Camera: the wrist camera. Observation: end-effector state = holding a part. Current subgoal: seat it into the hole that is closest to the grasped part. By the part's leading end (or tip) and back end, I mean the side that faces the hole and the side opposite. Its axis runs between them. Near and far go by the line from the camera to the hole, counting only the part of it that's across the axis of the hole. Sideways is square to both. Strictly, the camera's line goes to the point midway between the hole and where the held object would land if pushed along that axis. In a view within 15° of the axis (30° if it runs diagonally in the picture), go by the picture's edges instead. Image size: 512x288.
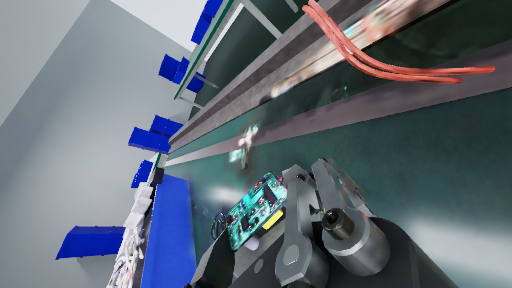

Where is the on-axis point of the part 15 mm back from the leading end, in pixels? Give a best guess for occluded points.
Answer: (259, 209)
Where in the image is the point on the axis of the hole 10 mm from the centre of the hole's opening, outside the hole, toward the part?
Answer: (261, 210)
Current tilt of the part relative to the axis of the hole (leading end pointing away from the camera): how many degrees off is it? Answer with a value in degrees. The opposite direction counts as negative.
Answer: 0.3
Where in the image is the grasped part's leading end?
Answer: (270, 217)
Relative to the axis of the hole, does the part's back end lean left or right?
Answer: left
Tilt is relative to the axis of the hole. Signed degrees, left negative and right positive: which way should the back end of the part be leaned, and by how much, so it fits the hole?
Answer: +8.5°
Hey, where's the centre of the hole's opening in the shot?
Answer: (266, 216)
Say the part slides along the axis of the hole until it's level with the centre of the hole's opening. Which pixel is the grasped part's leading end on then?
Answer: (274, 222)
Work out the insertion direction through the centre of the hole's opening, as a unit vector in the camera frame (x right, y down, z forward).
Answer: [0.56, 0.75, 0.36]
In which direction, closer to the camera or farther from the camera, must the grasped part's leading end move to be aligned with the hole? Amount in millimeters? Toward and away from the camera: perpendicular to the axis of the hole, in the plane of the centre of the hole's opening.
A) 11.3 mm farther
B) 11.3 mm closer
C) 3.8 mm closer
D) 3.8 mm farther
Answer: A
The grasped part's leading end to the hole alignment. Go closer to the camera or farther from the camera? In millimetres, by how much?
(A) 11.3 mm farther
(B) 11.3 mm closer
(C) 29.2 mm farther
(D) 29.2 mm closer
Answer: A
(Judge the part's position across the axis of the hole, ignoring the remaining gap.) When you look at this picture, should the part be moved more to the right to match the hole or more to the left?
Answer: left
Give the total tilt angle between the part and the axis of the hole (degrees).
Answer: 8.5
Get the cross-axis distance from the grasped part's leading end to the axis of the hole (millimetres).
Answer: 11.4
